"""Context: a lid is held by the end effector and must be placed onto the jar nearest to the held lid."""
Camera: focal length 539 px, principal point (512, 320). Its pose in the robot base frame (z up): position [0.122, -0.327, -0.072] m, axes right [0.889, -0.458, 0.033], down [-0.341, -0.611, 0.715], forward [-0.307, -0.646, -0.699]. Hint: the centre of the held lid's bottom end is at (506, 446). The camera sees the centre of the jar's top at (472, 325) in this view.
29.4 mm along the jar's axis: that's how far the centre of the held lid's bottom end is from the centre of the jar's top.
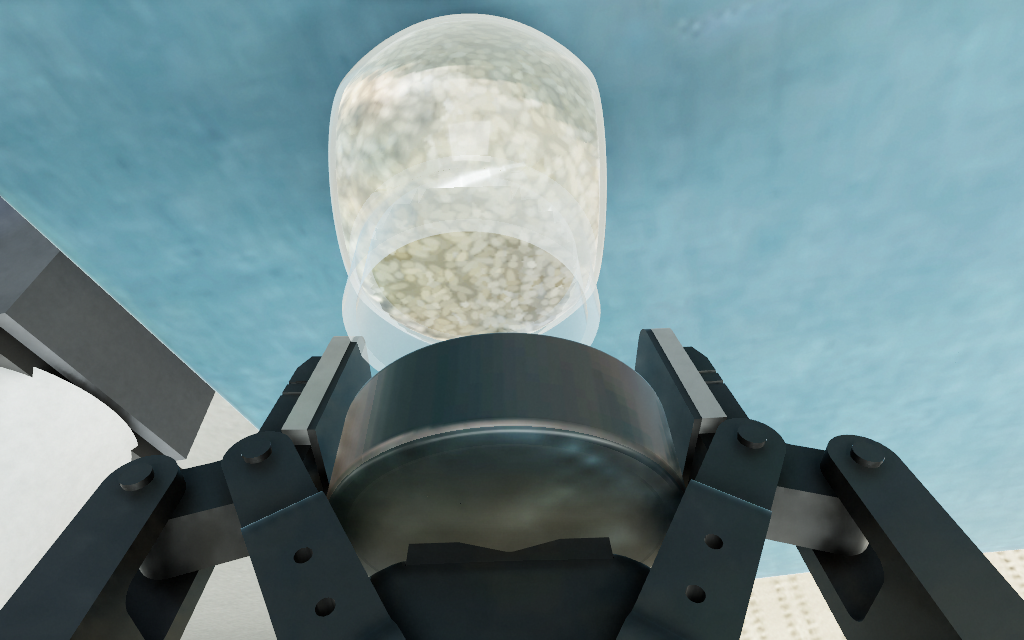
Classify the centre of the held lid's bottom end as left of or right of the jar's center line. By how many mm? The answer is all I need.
7 mm right

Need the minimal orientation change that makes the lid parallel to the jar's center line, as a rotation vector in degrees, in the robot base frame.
[4, -1, 0]

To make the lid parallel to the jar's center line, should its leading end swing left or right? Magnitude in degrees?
1 degree left

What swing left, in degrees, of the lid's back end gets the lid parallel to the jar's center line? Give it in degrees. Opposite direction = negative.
-1

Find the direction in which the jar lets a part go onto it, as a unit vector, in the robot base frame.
[0.00, 0.00, -1.00]

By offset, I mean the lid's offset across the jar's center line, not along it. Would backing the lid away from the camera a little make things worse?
Yes

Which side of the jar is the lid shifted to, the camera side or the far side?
The far side, 6 mm.

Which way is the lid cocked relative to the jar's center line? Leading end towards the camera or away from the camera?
Away

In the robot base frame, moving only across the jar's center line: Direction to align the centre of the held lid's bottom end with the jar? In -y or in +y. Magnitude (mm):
9 mm +y
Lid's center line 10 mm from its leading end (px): (506, 489)
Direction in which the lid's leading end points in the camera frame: [-0.02, -0.66, 0.75]
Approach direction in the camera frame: [-0.03, -0.71, 0.70]
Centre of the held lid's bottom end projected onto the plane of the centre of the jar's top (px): (503, 341)
